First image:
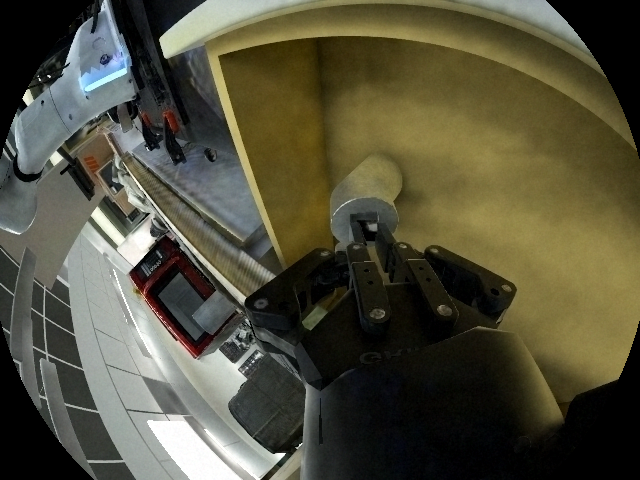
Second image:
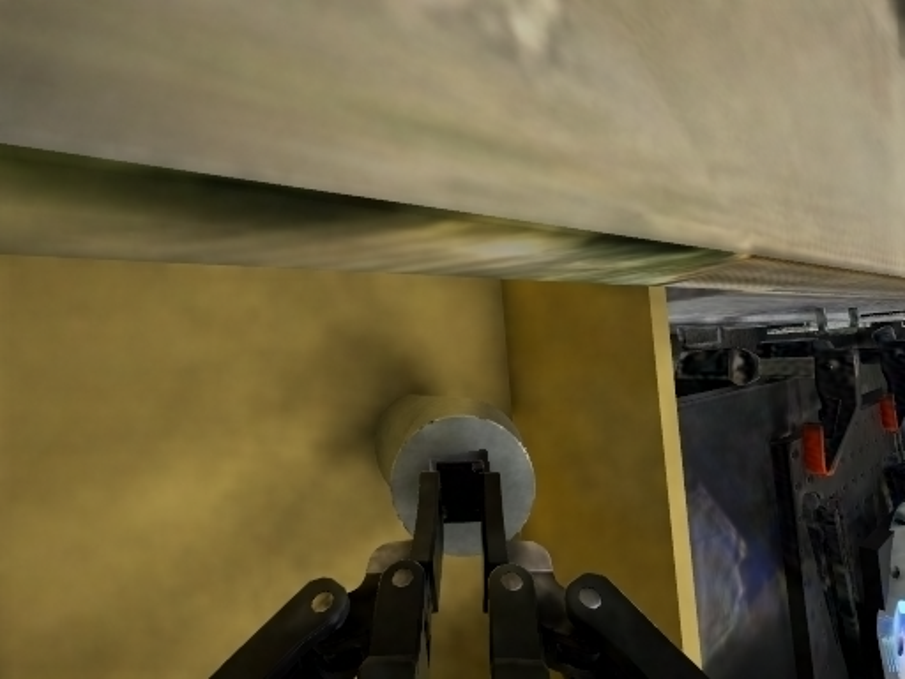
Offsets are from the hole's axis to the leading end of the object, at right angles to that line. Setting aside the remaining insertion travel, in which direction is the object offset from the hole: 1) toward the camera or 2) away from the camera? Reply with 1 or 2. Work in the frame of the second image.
1

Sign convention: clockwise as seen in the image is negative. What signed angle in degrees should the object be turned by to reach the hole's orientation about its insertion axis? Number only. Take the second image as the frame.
9

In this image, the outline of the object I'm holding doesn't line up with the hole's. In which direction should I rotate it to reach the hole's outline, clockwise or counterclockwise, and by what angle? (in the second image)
Counterclockwise, 9°.

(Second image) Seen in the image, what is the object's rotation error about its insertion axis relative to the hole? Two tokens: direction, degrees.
clockwise 9

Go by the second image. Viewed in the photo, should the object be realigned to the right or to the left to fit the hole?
Right

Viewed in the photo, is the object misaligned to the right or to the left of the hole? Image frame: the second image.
Left
